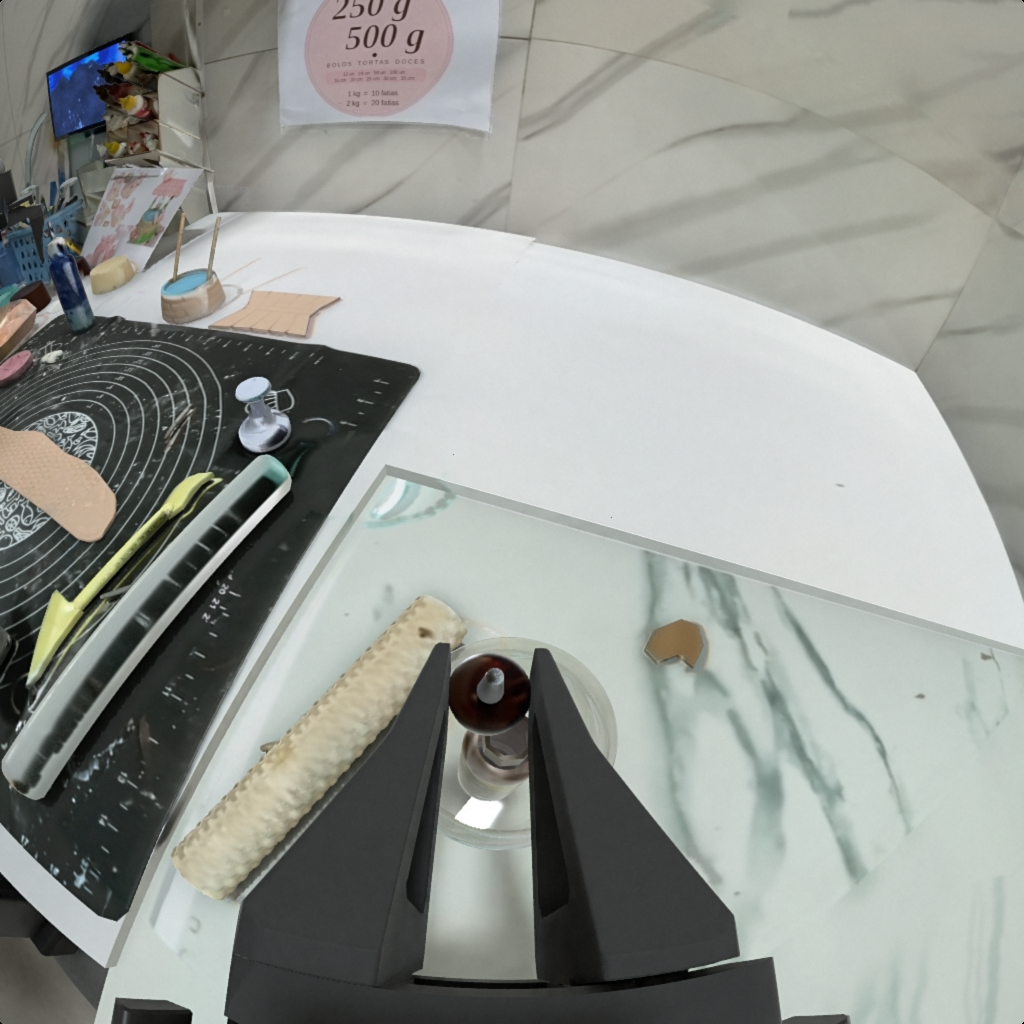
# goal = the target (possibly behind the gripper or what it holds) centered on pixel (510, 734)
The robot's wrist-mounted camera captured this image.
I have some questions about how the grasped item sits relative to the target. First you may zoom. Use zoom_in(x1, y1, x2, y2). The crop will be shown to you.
zoom_in(390, 550, 670, 830)
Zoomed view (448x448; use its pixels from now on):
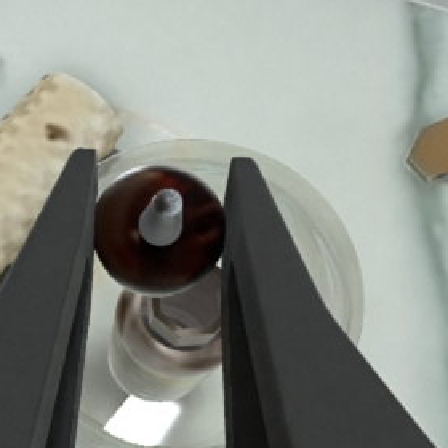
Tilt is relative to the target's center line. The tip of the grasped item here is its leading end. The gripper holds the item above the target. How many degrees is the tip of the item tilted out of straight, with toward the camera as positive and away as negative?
-12°
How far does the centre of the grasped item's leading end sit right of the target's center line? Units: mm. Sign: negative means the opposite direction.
-9
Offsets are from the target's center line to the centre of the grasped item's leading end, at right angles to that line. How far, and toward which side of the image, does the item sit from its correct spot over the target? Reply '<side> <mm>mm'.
left 9mm
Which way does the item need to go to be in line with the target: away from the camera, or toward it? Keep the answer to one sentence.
It needs to go toward the camera.
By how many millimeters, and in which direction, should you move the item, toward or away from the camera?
5 mm toward the camera
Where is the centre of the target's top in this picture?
(193, 295)
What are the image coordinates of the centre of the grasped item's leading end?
(156, 237)
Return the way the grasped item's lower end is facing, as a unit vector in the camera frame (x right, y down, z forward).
[-0.08, 0.46, 0.89]
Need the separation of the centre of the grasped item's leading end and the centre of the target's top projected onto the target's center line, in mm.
12
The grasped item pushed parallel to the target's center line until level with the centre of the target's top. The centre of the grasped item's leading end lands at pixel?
(151, 256)
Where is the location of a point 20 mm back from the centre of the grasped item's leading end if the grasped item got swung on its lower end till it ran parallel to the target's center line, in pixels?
(166, 196)
